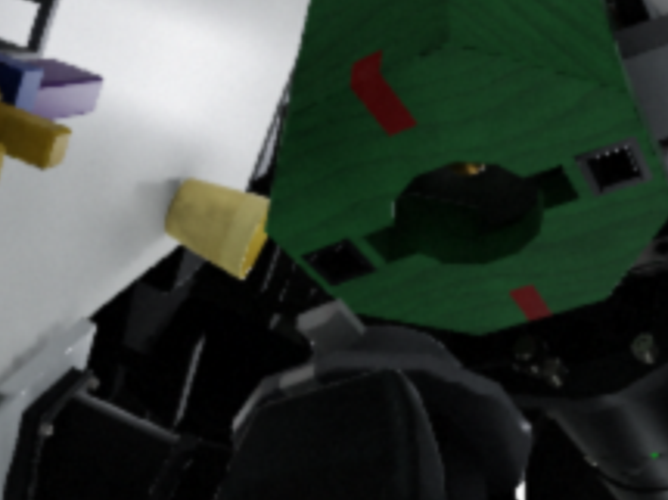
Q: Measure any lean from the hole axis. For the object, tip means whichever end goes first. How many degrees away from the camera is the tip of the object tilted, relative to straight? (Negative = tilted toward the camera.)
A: 8°

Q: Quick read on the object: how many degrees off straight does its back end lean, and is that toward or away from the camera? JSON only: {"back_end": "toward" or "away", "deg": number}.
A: {"back_end": "toward", "deg": 8}

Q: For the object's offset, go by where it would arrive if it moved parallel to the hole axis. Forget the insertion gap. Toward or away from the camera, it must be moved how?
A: Toward the camera

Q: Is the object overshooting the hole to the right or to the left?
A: left
